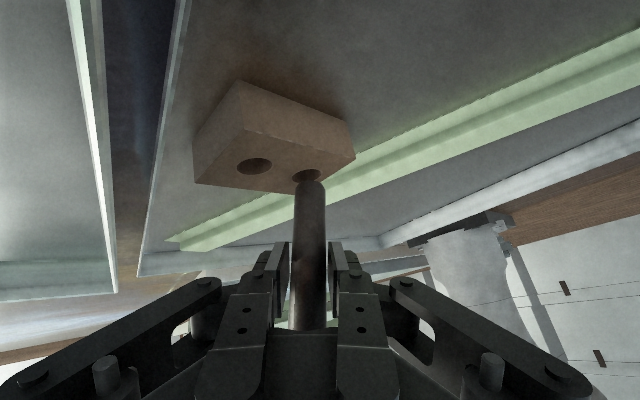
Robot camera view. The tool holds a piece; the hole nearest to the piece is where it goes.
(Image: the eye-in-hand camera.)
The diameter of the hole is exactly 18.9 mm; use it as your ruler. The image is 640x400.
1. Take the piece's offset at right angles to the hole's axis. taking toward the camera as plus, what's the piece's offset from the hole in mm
+8.9 mm
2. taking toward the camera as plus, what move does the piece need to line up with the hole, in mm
-8.9 mm
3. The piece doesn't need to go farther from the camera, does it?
Yes, it does.
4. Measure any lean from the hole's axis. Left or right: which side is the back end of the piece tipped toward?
Left
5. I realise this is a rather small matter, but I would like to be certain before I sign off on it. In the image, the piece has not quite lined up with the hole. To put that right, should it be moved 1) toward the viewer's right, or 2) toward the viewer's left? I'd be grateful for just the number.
2
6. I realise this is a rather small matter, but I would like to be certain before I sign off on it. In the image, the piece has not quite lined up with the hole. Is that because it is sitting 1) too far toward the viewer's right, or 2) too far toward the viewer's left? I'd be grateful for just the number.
1
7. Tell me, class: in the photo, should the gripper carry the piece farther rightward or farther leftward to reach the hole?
It should carry it farther leftward.
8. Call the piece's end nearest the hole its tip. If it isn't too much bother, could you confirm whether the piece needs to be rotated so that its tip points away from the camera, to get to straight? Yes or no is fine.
No
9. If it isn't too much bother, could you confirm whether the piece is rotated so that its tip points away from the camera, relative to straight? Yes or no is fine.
Yes
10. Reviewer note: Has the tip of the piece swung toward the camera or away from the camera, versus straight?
The tip has swung 4° away from the camera.
